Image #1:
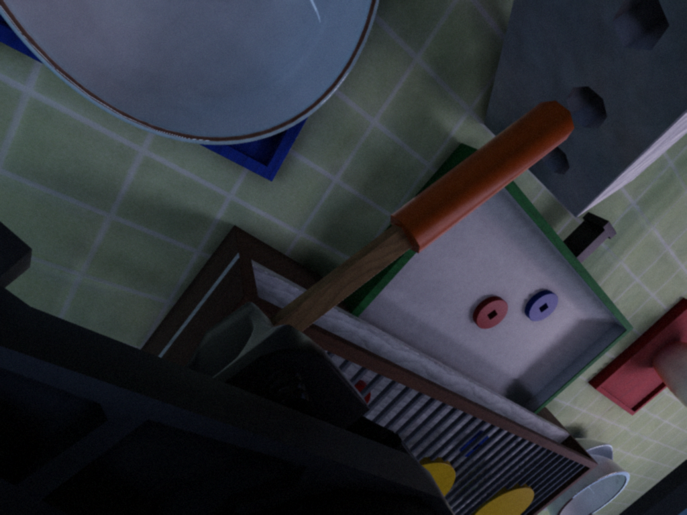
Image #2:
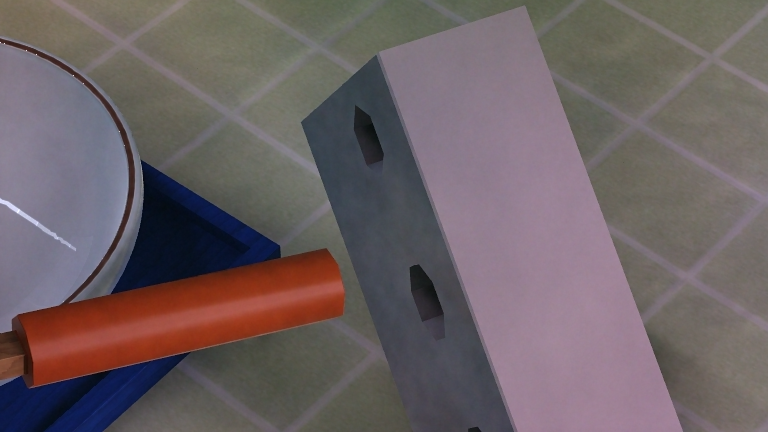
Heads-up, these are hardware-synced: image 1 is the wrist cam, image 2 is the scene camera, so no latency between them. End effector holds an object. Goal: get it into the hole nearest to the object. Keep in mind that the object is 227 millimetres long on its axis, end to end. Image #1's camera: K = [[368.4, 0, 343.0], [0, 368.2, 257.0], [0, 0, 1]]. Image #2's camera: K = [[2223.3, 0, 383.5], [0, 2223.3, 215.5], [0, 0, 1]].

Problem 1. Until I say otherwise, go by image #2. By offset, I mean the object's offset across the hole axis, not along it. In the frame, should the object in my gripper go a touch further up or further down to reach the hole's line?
down
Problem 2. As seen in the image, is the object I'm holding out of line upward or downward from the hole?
upward
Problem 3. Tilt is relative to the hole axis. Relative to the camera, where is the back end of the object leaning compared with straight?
Toward the camera
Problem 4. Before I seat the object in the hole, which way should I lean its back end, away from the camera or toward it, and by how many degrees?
Away from the camera, by 5 degrees.
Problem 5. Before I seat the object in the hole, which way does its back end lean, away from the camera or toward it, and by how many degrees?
Toward the camera, by 5 degrees.
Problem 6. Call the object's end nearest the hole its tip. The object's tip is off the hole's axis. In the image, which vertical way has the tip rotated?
Down
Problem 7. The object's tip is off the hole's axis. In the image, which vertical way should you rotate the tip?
Up
